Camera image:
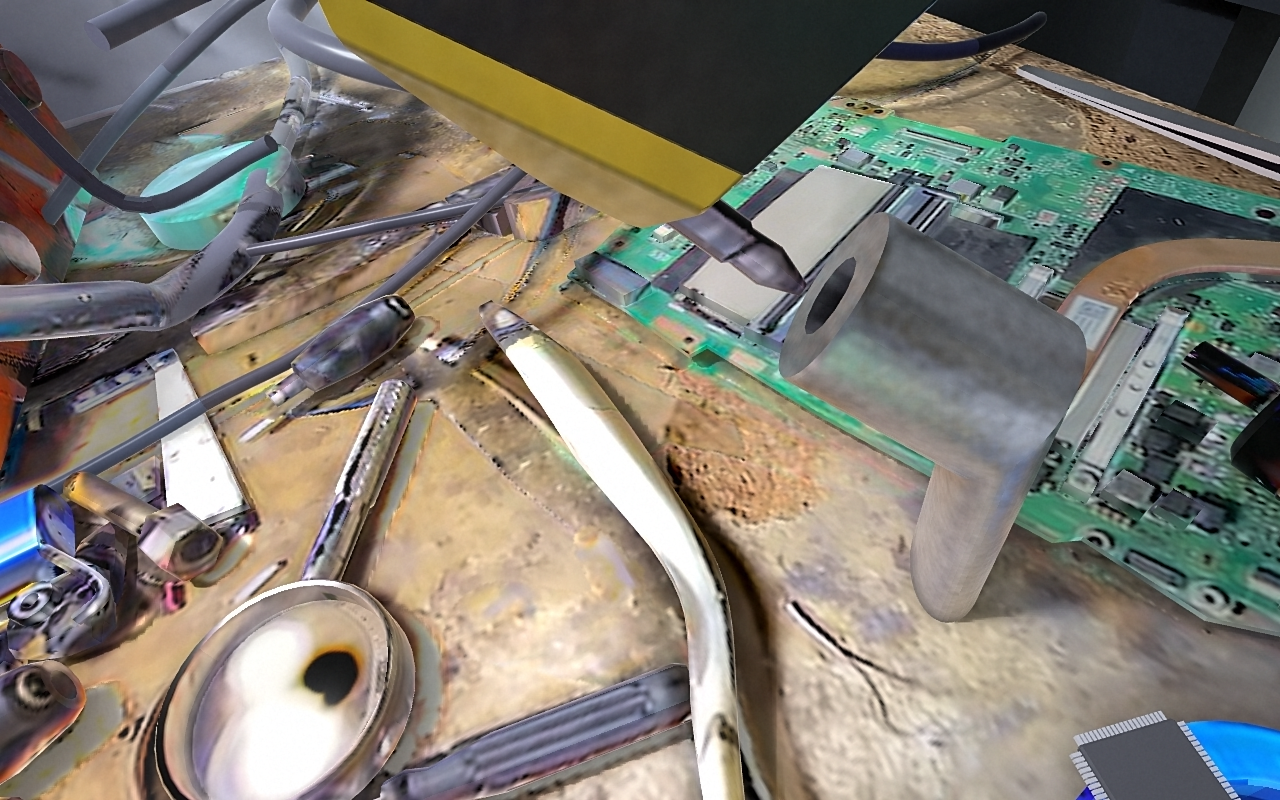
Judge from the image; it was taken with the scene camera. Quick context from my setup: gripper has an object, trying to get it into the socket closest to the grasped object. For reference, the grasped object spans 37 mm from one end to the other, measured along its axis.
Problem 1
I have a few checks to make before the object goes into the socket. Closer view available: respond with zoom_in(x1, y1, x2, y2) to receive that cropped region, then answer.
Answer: zoom_in(680, 130, 920, 370)
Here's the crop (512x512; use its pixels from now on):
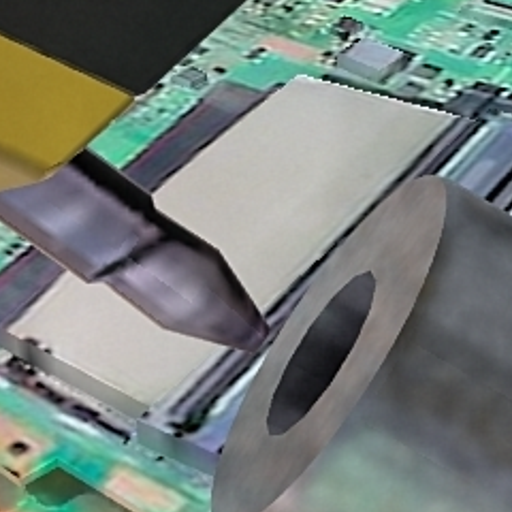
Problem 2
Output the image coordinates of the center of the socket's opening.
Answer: [319, 354]
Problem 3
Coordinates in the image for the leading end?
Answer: [260, 340]
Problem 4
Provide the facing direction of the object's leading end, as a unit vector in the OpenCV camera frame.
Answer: [0.82, 0.55, 0.12]
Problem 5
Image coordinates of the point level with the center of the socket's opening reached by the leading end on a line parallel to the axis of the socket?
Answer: [314, 371]
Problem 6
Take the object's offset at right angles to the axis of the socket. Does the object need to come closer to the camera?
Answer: No.
